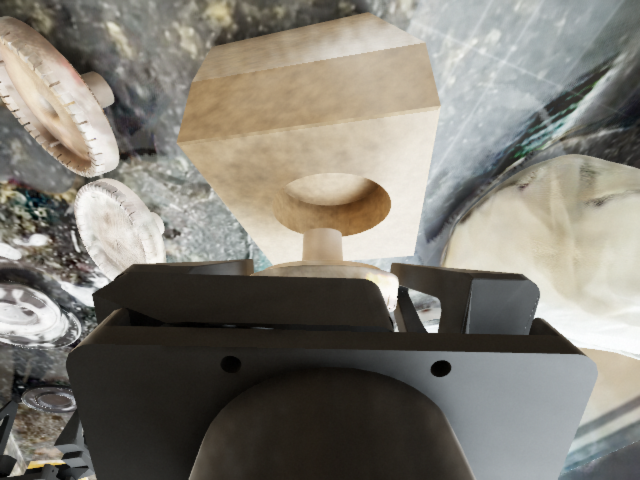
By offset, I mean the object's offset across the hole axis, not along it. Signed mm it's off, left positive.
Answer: 4.6 mm

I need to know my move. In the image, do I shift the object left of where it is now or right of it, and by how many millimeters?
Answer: Right of it, 4.6 mm

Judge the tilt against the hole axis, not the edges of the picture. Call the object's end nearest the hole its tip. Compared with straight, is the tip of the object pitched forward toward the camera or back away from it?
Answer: The tip is pitched forward toward the camera.

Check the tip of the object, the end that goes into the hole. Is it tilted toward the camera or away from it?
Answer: Toward the camera
